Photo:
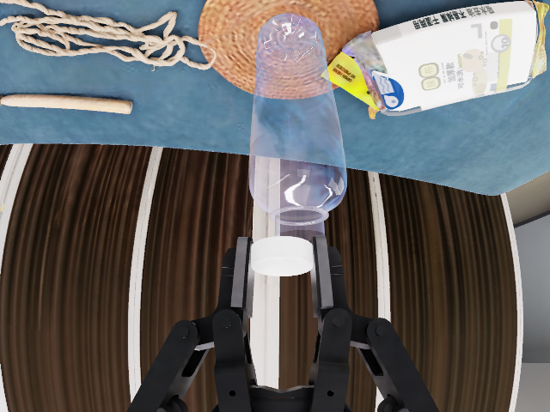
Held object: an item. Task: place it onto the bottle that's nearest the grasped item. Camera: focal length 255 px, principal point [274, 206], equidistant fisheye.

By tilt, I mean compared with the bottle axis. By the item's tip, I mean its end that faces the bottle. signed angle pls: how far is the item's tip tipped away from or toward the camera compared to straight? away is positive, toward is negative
+11°
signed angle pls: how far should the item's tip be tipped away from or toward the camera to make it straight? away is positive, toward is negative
-11°
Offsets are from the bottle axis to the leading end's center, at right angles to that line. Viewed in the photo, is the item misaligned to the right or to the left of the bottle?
Left
